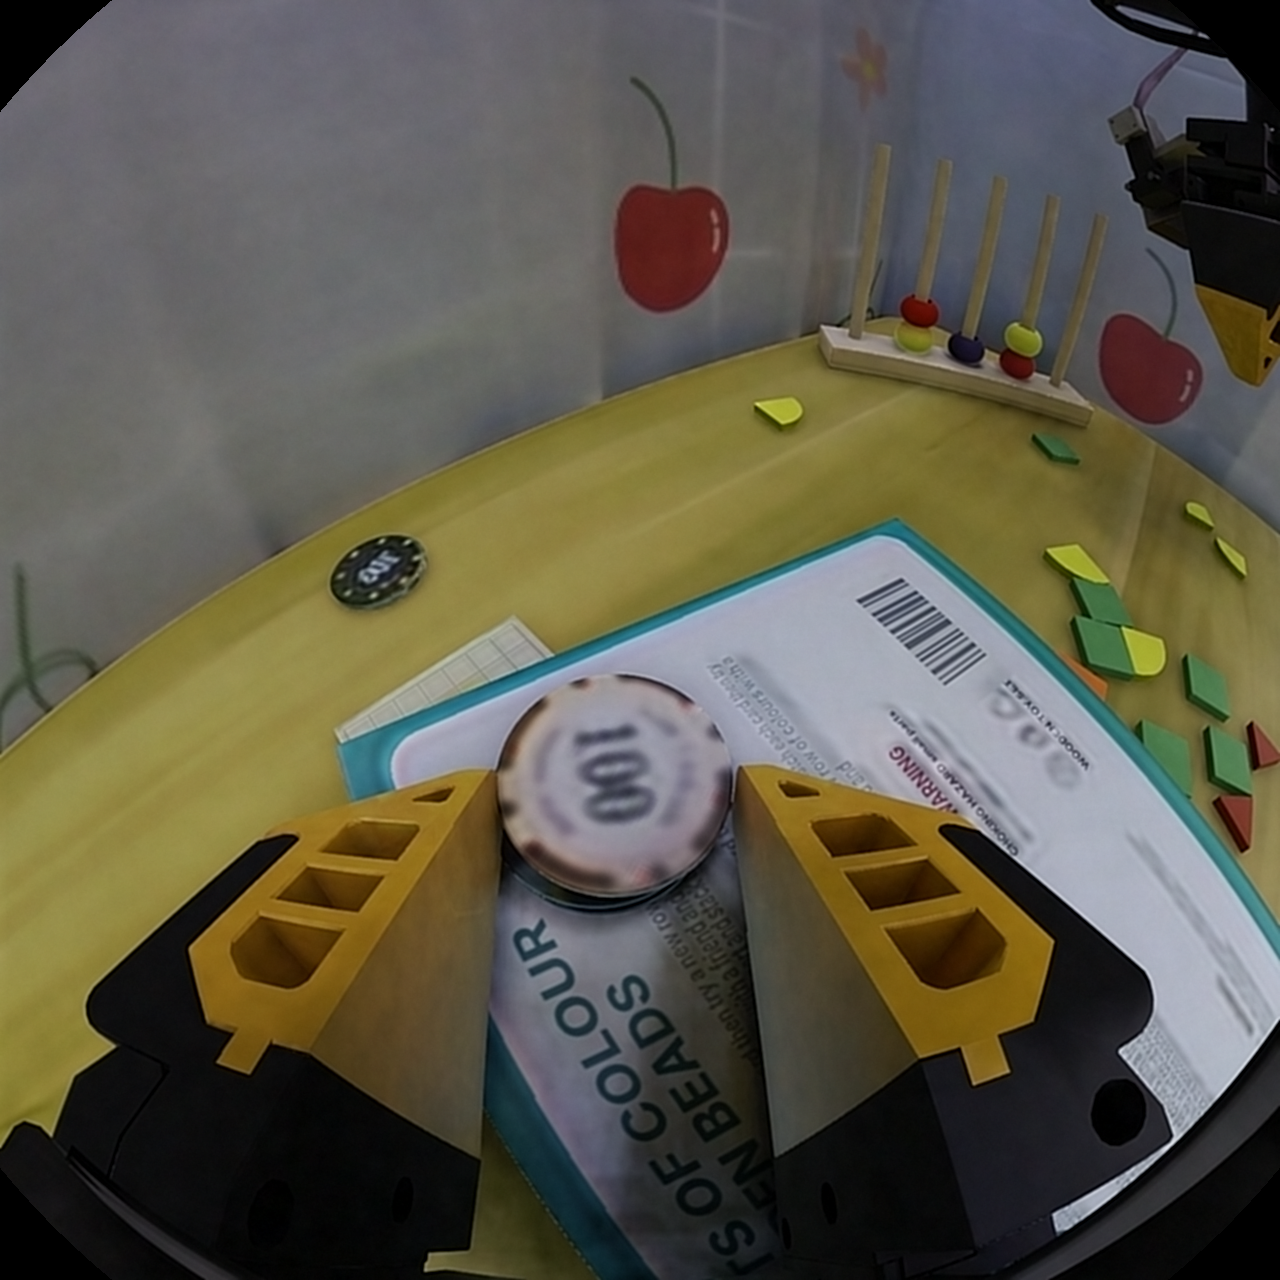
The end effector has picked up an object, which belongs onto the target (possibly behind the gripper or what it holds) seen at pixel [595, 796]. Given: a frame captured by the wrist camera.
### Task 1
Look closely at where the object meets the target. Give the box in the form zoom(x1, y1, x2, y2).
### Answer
zoom(420, 530, 850, 960)
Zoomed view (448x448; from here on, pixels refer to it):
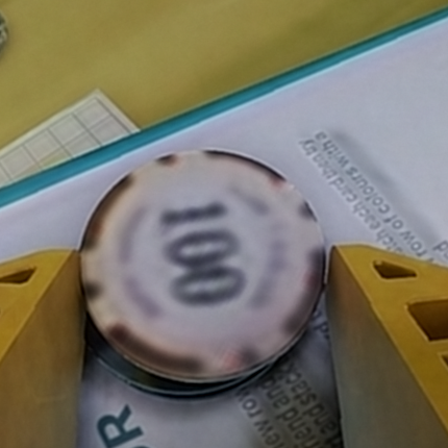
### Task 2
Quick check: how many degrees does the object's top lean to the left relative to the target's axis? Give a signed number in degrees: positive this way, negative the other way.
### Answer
1
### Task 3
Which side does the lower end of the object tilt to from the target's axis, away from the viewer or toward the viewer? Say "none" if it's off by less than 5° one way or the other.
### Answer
away
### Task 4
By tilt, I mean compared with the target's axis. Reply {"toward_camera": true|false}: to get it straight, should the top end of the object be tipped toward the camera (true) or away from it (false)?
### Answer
{"toward_camera": false}
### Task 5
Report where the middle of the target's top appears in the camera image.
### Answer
(183, 277)
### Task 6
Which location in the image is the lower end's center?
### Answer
(202, 262)
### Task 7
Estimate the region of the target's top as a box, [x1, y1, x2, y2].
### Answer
[69, 182, 299, 390]
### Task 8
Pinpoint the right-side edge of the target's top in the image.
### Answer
(298, 261)
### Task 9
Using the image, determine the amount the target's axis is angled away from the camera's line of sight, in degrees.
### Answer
26°
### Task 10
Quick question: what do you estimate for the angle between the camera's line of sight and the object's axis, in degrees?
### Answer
20°
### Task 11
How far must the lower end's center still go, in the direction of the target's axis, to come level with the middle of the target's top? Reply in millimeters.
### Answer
5.0 mm
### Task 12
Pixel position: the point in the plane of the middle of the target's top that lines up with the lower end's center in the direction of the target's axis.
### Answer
(203, 276)
